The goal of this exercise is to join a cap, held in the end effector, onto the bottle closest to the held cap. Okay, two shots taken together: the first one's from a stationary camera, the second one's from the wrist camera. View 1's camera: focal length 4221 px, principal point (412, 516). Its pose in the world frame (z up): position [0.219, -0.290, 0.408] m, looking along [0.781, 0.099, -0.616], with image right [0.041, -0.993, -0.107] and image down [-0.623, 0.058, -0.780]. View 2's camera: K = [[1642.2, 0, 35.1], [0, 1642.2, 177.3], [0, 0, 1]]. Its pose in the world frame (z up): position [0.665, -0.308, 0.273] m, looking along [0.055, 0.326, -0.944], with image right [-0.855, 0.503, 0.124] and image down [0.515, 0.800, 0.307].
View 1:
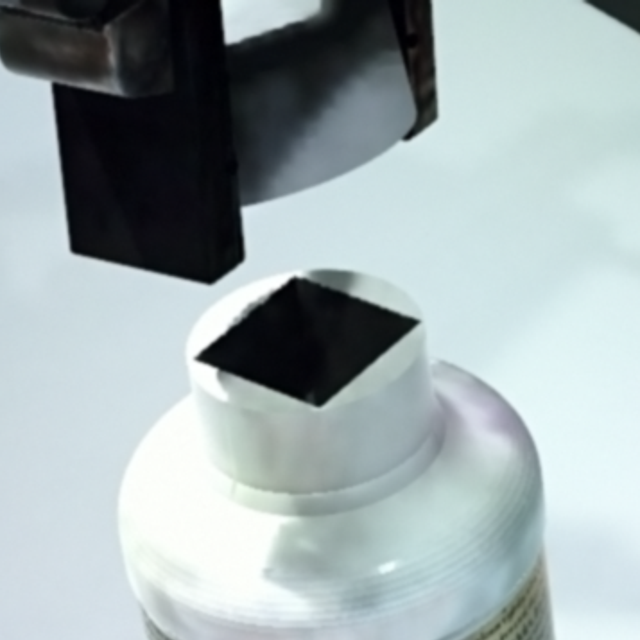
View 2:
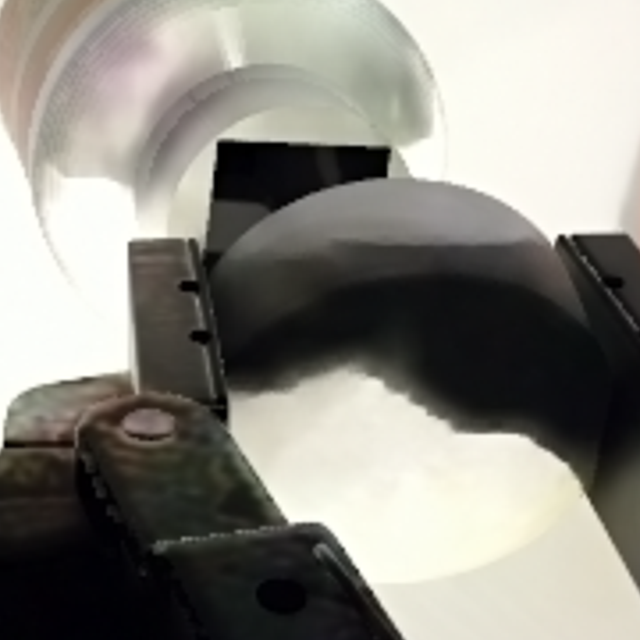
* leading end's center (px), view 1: (262, 150)
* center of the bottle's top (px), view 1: (305, 339)
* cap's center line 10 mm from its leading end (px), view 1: (241, 75)
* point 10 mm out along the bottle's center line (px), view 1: (296, 275)
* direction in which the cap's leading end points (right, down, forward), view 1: [0.25, 0.89, 0.39]
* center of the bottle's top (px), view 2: (293, 230)
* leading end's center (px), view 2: (379, 338)
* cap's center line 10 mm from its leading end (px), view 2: (396, 403)
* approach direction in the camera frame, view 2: [-0.12, -0.31, 0.94]
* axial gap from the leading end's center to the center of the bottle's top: 29 mm
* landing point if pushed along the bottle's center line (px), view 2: (300, 241)
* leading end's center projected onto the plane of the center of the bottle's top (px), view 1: (292, 340)
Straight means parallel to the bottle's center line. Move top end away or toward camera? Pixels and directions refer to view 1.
toward
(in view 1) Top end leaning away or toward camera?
away
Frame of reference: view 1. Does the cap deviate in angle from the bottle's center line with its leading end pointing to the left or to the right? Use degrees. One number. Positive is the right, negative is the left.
7
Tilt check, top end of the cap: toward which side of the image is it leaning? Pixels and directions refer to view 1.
Left
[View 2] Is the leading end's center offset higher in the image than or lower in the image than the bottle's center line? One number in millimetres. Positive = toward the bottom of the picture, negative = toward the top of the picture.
1
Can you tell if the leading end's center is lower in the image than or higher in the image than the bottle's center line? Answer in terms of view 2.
lower
